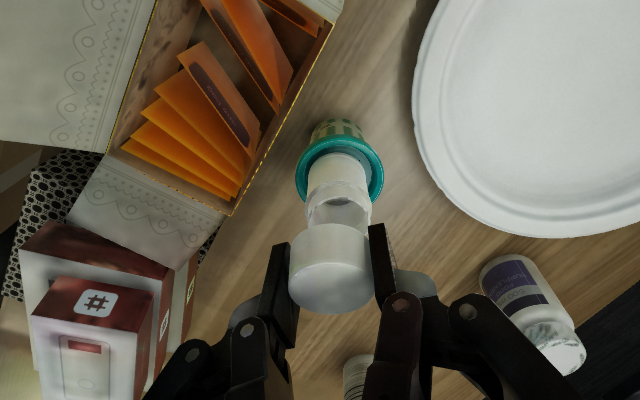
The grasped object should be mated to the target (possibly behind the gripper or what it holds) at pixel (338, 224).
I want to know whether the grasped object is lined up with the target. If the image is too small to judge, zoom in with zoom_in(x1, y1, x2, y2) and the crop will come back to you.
zoom_in(250, 130, 450, 330)
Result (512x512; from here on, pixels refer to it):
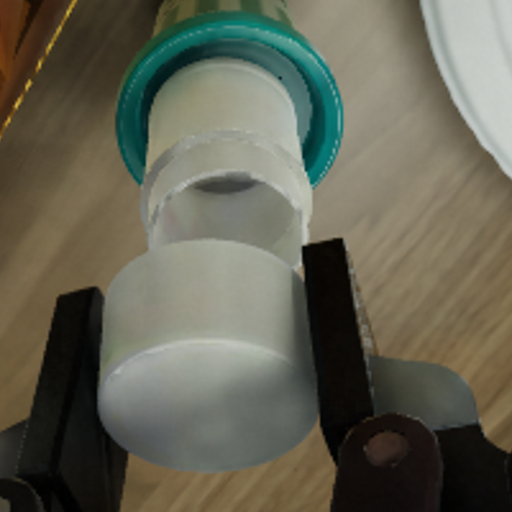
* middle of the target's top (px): (227, 240)
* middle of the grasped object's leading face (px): (207, 310)
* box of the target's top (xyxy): [147, 170, 308, 306]
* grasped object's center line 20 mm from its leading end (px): (208, 417)
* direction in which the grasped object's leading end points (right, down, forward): [0.01, -0.67, 0.74]
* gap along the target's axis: 27.6 mm
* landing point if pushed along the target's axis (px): (207, 216)
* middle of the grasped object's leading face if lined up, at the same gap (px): (229, 336)
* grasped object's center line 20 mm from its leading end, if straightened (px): (207, 397)

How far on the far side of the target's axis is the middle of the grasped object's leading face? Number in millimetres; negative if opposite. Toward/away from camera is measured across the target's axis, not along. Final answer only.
-5.3

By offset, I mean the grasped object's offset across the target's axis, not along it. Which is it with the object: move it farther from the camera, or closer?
Move it farther from the camera, 5.3 mm.

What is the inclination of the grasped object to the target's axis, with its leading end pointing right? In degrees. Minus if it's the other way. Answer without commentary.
0

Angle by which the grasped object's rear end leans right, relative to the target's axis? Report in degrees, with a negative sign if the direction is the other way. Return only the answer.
0

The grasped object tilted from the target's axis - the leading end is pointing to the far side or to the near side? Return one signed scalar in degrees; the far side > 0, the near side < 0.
-12

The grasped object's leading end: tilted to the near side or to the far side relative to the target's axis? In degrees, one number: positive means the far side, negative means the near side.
-12
